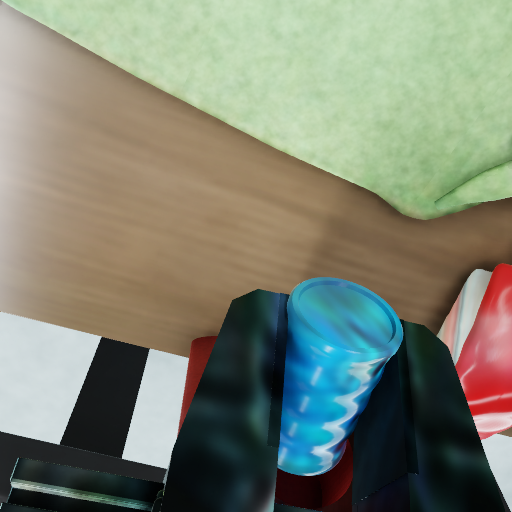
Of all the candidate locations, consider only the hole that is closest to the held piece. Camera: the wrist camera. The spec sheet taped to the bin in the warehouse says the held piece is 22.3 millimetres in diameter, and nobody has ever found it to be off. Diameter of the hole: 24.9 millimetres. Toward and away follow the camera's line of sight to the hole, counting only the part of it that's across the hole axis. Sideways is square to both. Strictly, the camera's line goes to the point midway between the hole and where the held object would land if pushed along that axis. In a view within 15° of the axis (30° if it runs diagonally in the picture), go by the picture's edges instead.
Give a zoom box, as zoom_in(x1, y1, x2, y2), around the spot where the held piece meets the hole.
zoom_in(160, 232, 440, 512)
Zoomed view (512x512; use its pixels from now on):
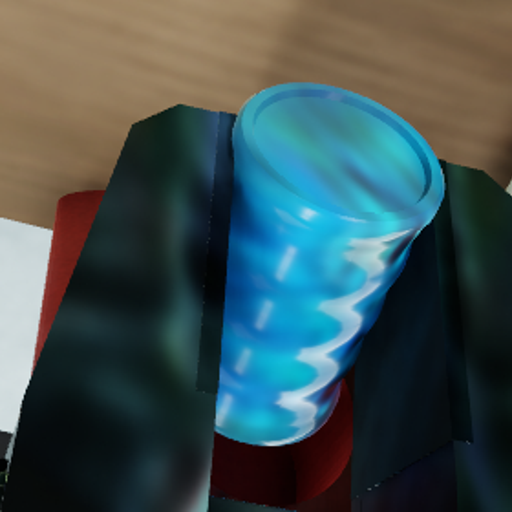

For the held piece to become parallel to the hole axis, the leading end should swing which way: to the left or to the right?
Left

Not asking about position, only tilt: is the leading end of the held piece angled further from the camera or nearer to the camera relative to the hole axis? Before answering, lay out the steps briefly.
Leading end at (247, 366)
30 mm back along its center line: (326, 183)
If it were straight, that would be at (339, 227)
The difference has a component of 32.1 px further from the camera
At about 7.13 px/mm, that's 32.1 / 7.13 = 4.5 mm
Its rear end leans asin(4.5 / 30) = 9° that way, so its leading end points nearer to the camera
Answer: Nearer

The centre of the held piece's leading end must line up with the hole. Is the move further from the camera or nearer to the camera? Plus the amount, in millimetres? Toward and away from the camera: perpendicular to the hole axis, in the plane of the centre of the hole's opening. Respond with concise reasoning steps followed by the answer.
Leading end at (247, 366), hole at (259, 401)
Gap along the axis ≈ 4.4 mm
Pushed straight in, it lands at (236, 383)
Its miss has a component of 0.1 px further from the camera
Scale that way ≈ 7.06 px/mm
Offset = 0.1 / 7.06 = 0.0 mm
Answer: 0.0 mm

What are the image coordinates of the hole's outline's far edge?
(305, 332)

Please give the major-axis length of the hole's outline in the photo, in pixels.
212 px

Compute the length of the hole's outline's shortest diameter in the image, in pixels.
176 px

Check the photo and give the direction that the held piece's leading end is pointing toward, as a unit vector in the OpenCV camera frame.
[-0.24, 0.81, 0.54]
